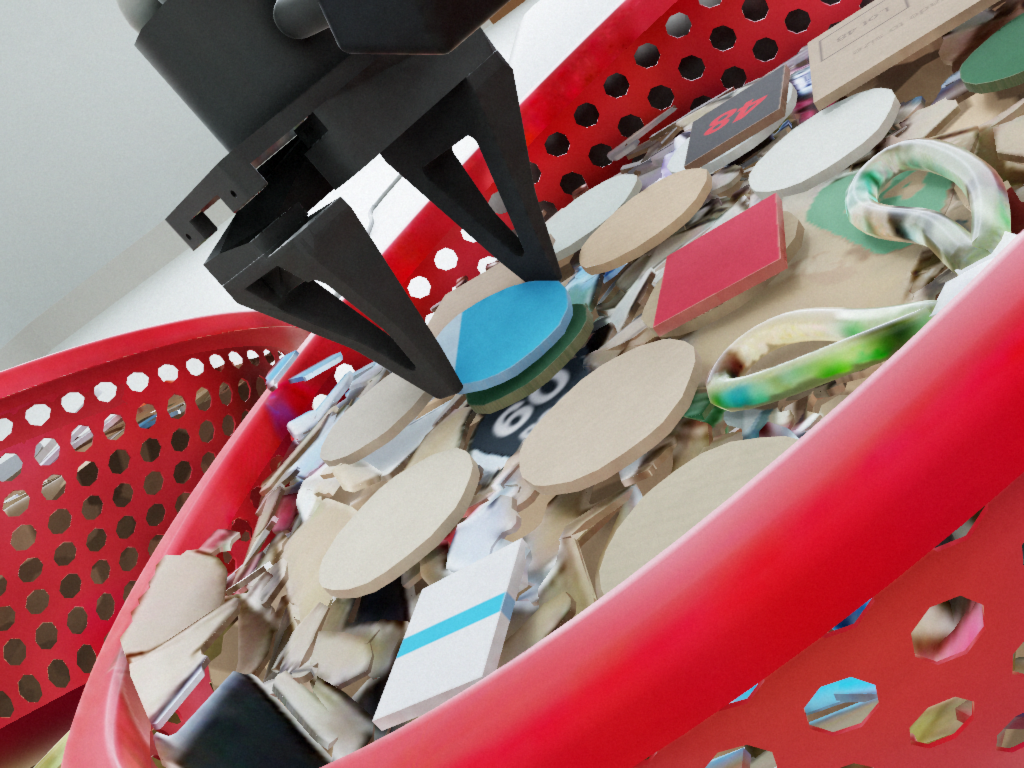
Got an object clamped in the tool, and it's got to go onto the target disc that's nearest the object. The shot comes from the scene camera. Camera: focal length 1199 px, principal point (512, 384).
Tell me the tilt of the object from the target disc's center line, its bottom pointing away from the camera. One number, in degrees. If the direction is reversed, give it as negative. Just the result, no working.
10.2
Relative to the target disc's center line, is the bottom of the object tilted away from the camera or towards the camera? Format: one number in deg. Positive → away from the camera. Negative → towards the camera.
10.2
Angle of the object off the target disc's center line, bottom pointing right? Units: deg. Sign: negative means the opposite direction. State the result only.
-7.2
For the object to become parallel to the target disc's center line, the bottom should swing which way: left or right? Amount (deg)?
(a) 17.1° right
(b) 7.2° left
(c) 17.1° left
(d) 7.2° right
d
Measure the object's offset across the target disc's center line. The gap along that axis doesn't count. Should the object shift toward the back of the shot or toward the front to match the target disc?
Toward the front
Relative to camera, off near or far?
Far
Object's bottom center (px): (500, 338)
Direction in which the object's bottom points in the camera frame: [0.45, 0.75, 0.48]
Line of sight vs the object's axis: 63.2°
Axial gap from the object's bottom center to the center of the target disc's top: 7 mm
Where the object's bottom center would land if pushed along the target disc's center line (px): (512, 353)
